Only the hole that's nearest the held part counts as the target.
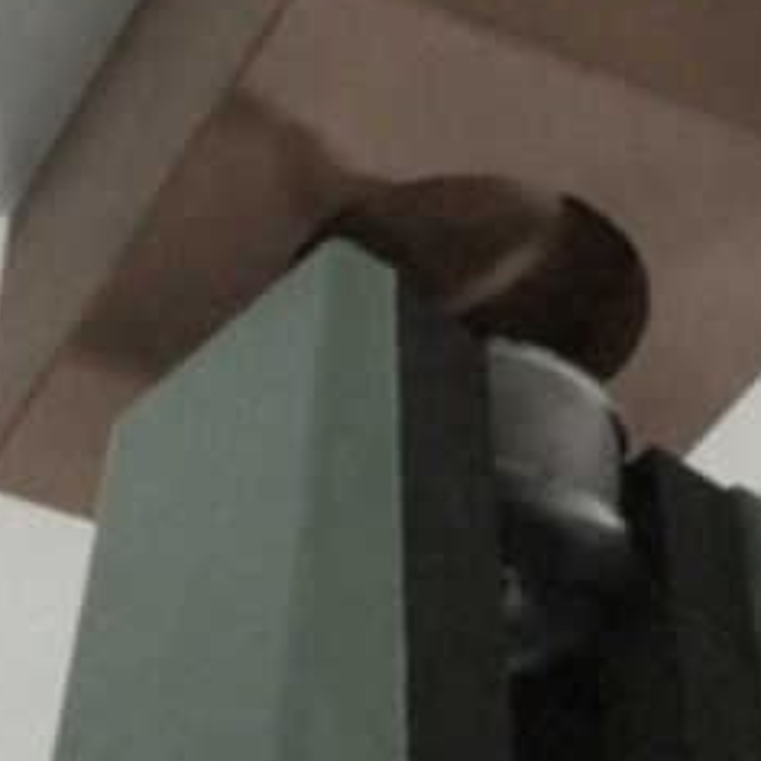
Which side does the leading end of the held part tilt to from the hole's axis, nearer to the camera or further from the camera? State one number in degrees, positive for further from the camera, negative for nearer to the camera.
0

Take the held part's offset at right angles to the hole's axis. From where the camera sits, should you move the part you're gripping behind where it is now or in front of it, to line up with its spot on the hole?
In front

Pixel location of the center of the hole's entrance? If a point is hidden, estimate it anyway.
[464, 309]

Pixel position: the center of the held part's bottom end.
[457, 442]

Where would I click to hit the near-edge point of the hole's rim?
[461, 174]

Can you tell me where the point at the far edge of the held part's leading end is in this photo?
[460, 548]

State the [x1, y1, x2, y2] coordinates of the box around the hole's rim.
[278, 174, 650, 430]

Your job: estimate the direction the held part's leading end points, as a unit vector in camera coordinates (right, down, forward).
[-0.02, -0.70, 0.71]

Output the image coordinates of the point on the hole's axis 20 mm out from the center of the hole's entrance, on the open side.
[472, 548]

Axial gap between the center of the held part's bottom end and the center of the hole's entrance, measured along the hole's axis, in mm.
8 mm

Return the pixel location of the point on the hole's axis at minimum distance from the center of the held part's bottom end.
[468, 405]

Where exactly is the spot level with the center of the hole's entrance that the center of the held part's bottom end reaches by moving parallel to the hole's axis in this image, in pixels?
[454, 345]
